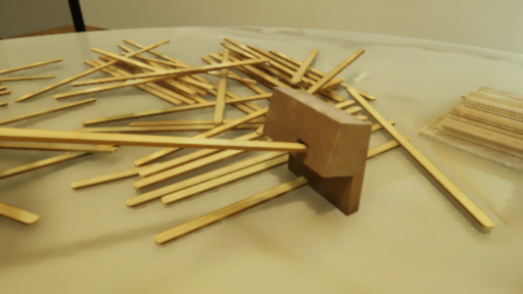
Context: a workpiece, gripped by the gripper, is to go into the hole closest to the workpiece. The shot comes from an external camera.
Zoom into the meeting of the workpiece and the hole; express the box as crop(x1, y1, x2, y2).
crop(220, 90, 330, 200)
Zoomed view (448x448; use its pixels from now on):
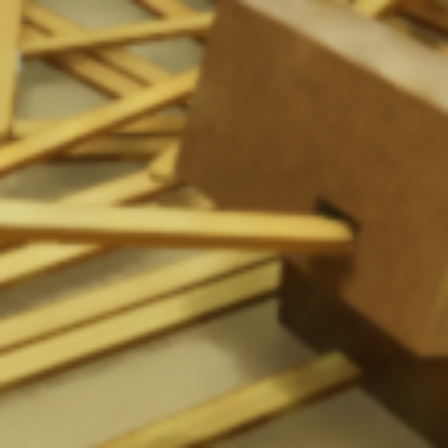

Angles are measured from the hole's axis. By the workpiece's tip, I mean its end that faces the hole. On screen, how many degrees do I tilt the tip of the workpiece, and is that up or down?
2°, up

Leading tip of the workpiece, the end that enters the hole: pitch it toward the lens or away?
Away

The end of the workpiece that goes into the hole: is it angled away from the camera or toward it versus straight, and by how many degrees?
Toward the camera, 6°

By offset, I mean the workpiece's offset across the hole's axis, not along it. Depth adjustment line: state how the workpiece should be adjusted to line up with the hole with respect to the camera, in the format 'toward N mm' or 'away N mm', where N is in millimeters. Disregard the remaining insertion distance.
away 2.2 mm

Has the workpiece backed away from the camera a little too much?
No
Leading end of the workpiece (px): [345, 236]
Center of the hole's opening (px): [335, 222]
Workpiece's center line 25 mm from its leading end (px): [81, 224]
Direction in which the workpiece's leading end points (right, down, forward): [0.87, 0.04, 0.49]

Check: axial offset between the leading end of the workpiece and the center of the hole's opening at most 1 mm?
Yes
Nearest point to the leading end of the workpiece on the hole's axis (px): [328, 222]
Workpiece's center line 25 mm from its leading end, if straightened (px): [98, 235]
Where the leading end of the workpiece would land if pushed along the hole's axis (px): [352, 236]
